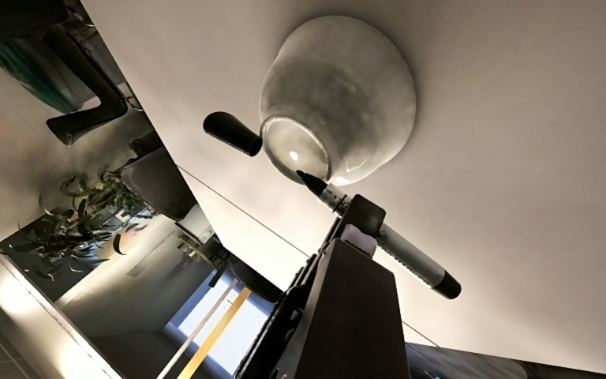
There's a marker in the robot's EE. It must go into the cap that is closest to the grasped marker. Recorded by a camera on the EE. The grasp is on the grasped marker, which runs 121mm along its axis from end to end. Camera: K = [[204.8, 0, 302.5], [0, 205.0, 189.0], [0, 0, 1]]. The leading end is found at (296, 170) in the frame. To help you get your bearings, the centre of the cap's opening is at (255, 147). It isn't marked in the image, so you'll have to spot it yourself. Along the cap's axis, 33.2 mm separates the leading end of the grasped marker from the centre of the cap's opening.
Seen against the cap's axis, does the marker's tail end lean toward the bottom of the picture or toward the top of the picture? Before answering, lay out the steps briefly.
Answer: Leading end at (296, 170)
50 mm back along its center line: (355, 216)
If it were straight, that would be at (361, 207)
The difference has a component of 10.5 px toward the bottom of the picture
At about 1.55 px/mm, that's 10.5 / 1.55 = 6.8 mm
Its tail end leans asin(6.8 / 50) = 8° that way, so its leading end points toward the top of the picture
Final answer: Down
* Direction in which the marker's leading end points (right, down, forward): [-0.78, -0.61, 0.16]
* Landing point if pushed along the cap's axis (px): (257, 148)
